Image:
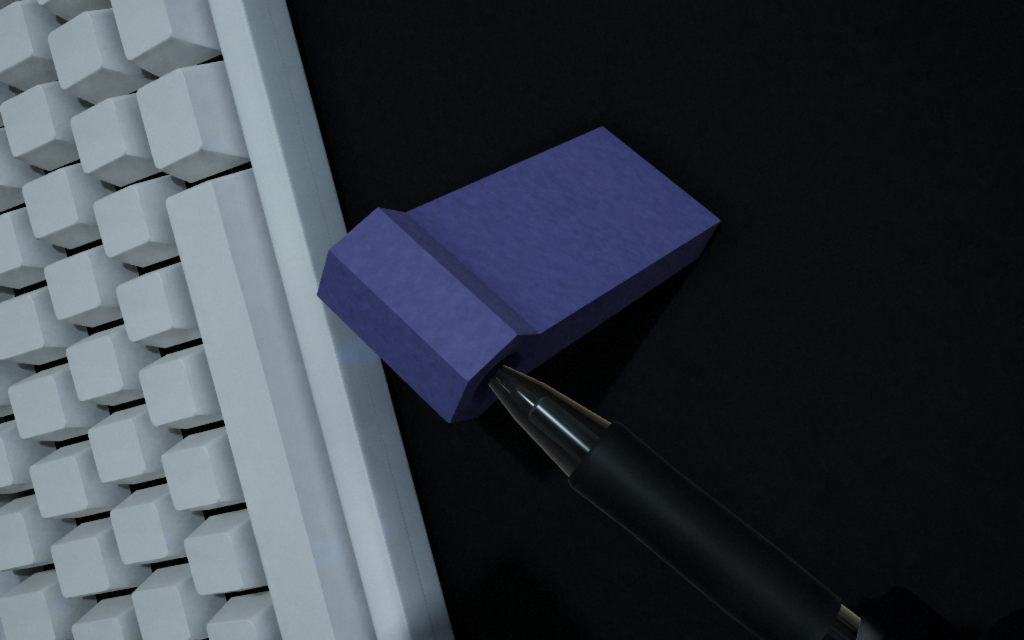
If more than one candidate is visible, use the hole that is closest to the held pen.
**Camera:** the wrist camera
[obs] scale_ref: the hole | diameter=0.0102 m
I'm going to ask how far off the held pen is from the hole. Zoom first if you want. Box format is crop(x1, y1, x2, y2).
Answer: crop(450, 300, 700, 550)
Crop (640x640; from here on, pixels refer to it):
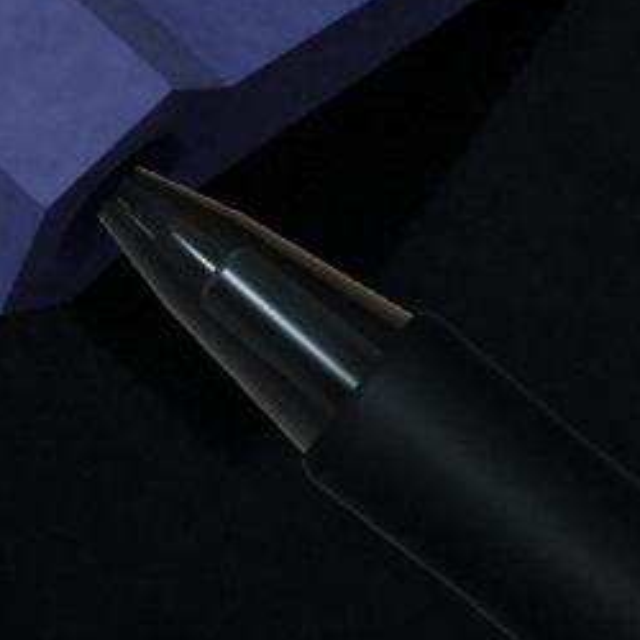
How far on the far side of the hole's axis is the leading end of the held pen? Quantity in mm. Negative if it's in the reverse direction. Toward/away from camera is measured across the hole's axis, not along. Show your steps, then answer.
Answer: Leading end at [118, 191], hole at [120, 199]
Gap along the axis ≈ 1.1 mm
Pushed straight in, it lands at [105, 179]
Its miss has a component of 24.8 px towards the camera
Scale that way ≈ 5.08 px/mm
Offset = 24.8 / 5.08 = 4.9 mm
So: -4.9
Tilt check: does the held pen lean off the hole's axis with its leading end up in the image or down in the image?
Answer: down
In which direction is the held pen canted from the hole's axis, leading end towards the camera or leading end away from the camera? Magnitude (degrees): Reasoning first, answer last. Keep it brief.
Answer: If it were straight, the held pen would be seen about 73° from end-on
It's seen about 82° from end-on
Its back end leans 82 - 73 = 9° away from the camera, so its leading end points towards the camera
So: towards, 9°
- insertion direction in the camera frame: [-0.71, -0.64, 0.31]
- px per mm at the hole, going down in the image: 17.5
